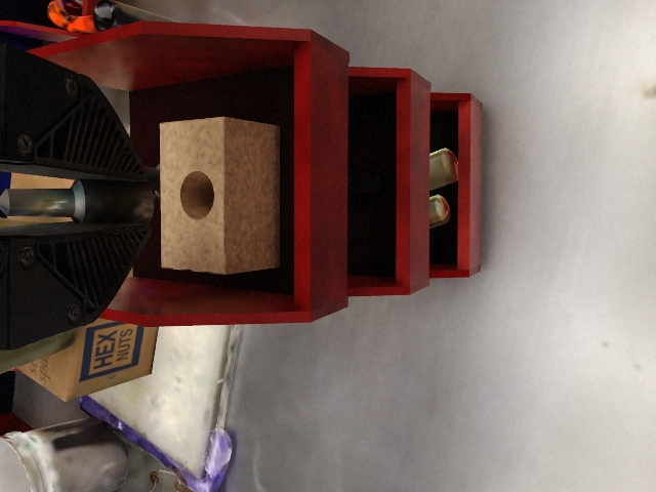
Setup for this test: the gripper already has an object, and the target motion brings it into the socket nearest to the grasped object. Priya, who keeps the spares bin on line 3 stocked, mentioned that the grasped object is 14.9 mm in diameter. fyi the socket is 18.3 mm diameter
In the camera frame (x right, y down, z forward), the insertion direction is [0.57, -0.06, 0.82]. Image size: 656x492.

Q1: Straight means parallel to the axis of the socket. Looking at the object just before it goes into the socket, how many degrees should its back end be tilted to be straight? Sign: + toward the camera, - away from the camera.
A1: +16.3°
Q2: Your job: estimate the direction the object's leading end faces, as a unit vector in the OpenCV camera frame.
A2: [0.78, -0.04, 0.63]
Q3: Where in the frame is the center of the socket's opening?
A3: (196, 195)
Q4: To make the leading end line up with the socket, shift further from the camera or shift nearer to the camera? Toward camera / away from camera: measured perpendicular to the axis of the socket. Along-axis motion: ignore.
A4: Further
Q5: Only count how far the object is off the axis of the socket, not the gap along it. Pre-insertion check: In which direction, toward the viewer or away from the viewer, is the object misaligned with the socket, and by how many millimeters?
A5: Toward the viewer, 4 mm
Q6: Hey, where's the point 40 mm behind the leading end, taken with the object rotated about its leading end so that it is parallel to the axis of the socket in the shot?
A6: (28, 202)
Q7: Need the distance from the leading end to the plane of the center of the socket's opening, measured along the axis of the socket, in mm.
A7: 27 mm
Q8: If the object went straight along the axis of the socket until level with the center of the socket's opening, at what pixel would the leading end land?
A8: (205, 203)
